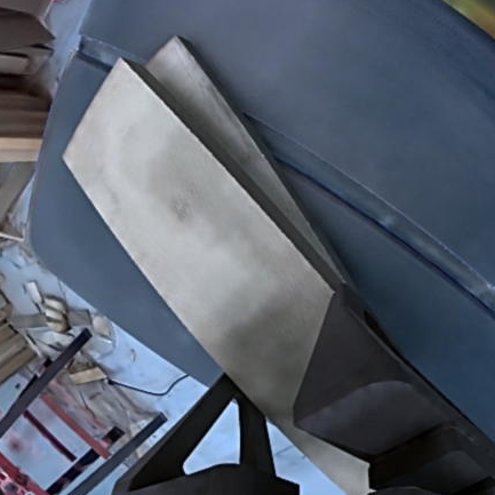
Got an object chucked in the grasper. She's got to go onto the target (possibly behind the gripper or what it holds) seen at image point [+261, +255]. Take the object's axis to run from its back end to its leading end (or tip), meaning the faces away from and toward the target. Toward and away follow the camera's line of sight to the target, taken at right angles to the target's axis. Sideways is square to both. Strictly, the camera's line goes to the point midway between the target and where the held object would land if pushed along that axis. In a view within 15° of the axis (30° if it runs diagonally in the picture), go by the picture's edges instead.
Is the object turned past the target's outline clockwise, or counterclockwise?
counterclockwise
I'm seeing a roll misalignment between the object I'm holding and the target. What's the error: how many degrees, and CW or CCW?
12° CCW
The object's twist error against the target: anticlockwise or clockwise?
The twist error is anticlockwise.
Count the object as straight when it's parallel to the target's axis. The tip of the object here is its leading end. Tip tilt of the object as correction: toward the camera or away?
As correction, the tip should be tilted 4° toward the camera.
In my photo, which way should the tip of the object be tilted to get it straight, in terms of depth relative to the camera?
Toward the camera
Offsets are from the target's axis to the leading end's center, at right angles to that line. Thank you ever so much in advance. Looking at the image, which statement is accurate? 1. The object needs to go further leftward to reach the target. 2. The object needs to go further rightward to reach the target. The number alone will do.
1
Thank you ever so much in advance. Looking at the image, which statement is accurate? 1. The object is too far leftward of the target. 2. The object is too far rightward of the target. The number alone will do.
2
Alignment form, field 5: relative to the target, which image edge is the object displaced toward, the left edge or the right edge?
Right edge
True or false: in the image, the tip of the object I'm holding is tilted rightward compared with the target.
True
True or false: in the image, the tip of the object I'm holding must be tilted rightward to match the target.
False
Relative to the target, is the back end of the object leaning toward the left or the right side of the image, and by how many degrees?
Toward the left side, 10 degrees
